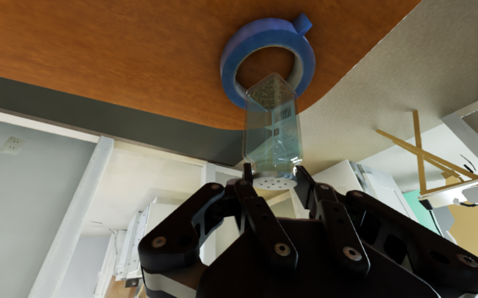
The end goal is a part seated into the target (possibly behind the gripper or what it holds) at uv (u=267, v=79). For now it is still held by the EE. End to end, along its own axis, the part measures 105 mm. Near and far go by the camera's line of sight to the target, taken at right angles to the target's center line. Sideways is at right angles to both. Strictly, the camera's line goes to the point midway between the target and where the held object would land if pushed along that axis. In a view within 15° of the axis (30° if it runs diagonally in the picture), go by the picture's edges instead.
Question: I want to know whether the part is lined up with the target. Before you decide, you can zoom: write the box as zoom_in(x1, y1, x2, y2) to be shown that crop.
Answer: zoom_in(170, 10, 410, 250)
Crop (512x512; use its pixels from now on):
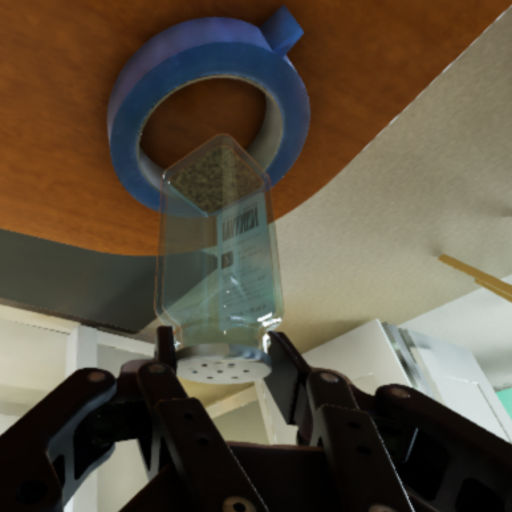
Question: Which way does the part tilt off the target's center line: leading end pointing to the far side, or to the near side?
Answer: near side
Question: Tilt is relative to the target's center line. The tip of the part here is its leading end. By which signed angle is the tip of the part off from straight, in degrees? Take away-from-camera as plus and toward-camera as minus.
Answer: -4°
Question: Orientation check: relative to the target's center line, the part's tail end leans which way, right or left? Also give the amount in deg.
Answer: left, 10°
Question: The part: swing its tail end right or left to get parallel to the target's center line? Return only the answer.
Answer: right
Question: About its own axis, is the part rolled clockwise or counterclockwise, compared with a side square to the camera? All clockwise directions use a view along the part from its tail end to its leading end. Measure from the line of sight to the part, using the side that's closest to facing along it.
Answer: counterclockwise
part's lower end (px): [215, 174]
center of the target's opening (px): [208, 148]
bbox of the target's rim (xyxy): [138, 77, 279, 200]
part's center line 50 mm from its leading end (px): [217, 255]
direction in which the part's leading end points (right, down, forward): [0.06, -0.89, 0.45]
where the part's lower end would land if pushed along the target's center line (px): [208, 149]
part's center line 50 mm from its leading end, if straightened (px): [235, 246]
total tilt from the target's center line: 11°
